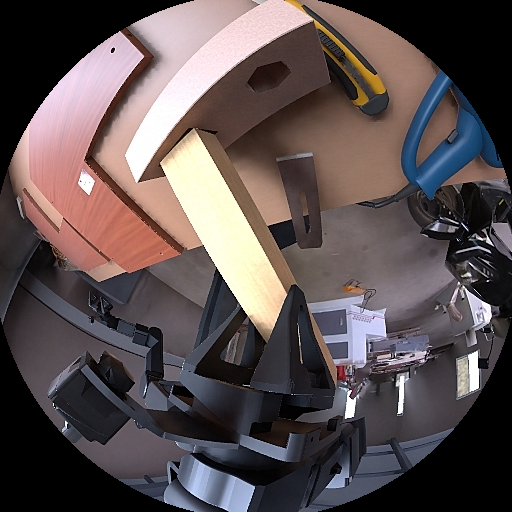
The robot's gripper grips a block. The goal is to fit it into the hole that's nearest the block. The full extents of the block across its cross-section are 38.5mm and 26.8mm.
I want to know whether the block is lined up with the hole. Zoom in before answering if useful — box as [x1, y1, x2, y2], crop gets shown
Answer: [90, 90, 320, 320]
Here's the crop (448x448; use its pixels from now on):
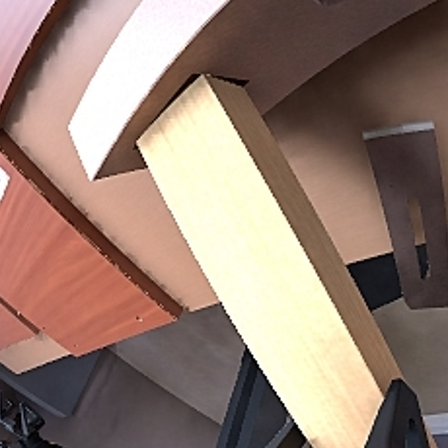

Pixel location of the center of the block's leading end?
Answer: [189, 111]

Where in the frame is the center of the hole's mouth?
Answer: [189, 113]

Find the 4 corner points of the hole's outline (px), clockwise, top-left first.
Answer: [192, 73], [250, 80], [187, 142], [132, 149]

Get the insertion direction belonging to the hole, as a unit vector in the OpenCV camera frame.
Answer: [-0.48, -0.85, -0.22]

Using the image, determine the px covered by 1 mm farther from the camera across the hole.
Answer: 1.1

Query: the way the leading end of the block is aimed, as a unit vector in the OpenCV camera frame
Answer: [-0.48, -0.85, -0.20]

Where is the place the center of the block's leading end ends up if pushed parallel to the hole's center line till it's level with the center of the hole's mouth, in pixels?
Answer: [188, 110]

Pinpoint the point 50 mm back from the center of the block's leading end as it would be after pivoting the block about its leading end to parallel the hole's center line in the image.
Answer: [247, 218]

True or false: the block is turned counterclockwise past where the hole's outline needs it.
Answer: False

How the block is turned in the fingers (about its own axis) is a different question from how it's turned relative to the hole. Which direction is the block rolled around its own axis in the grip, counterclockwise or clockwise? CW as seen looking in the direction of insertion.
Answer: clockwise

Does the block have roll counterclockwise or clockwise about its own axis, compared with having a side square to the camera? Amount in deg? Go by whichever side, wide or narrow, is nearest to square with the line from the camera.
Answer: counterclockwise, 30°

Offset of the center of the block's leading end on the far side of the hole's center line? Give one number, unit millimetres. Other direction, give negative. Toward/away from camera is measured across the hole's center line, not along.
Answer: -2.2

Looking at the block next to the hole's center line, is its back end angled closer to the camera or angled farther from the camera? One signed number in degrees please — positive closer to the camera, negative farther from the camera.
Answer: 1

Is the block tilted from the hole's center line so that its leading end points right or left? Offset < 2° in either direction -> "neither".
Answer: neither

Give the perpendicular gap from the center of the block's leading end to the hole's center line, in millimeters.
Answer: 2.2 mm
